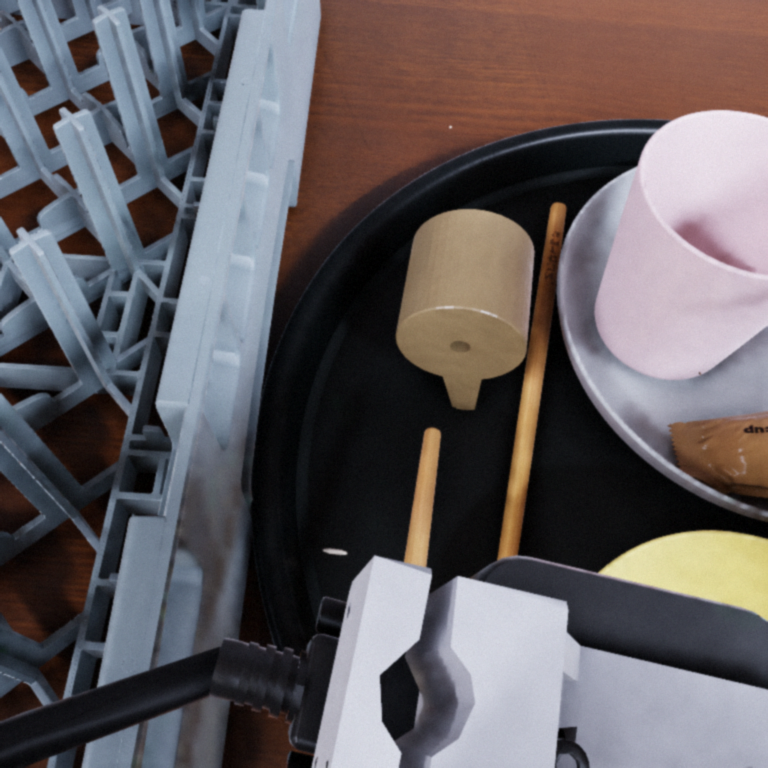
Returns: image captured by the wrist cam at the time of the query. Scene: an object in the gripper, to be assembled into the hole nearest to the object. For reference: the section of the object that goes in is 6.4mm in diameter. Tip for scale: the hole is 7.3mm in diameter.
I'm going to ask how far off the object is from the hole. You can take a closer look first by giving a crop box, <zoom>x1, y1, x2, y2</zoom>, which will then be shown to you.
<zoom>300, 280, 560, 540</zoom>
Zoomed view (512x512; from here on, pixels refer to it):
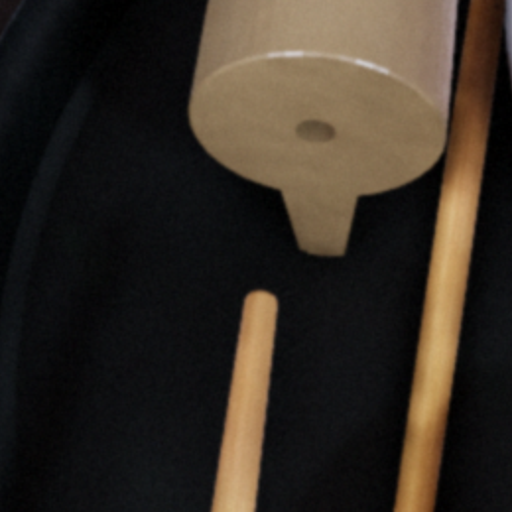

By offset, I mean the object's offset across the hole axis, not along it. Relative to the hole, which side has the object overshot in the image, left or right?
Left

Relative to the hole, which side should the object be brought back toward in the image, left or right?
Right

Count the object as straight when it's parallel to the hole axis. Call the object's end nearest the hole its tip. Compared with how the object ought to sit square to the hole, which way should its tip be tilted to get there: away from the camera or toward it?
Toward it

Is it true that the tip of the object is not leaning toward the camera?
Yes

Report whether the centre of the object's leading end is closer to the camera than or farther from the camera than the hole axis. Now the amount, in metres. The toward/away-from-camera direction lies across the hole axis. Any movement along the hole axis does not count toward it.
farther, 0.002 m

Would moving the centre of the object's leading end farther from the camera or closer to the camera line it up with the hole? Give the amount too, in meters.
closer, 0.002 m

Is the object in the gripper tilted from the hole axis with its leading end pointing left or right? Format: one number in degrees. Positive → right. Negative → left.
-0.5
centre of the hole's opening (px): [315, 131]
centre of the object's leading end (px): [261, 296]
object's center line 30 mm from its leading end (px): [240, 454]
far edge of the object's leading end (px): [260, 305]
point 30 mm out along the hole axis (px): [295, 279]
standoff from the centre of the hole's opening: 0.033 m
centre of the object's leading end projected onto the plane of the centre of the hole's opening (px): [285, 134]
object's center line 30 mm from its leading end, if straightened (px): [237, 464]
